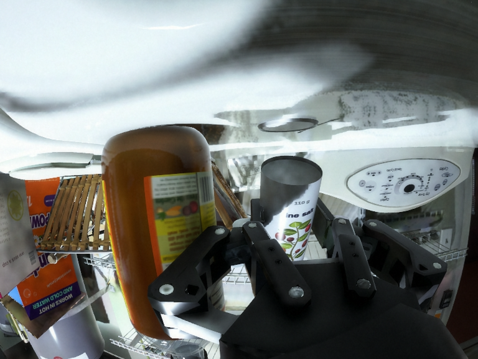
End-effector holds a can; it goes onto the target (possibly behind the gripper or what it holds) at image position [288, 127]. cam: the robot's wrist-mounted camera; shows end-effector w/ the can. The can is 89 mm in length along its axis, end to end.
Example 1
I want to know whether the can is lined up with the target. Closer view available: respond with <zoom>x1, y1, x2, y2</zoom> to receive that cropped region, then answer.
<zoom>140, 79, 420, 359</zoom>
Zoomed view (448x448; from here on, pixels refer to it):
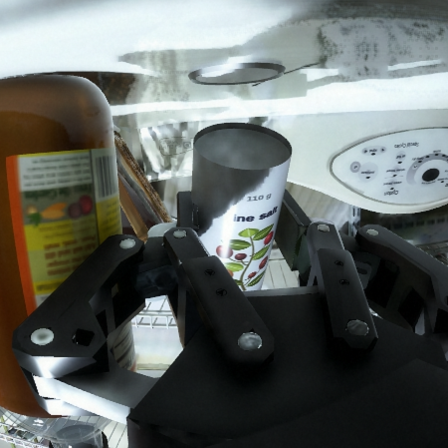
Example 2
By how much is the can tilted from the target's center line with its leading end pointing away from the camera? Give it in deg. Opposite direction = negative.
-27
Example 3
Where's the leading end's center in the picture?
(243, 143)
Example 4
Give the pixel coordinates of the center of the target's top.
(237, 76)
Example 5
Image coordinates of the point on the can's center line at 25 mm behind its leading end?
(237, 193)
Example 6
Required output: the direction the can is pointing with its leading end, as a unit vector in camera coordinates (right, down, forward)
[-0.02, -0.86, -0.51]
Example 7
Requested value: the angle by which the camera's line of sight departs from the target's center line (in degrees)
80
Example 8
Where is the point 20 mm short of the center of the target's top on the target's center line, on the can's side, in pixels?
(240, 125)
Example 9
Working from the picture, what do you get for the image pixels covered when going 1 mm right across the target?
2.4
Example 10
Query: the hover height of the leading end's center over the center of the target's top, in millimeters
27.1
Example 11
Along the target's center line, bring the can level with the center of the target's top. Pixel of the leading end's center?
(238, 76)
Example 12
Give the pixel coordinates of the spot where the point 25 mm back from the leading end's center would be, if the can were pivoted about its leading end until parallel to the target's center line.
(245, 204)
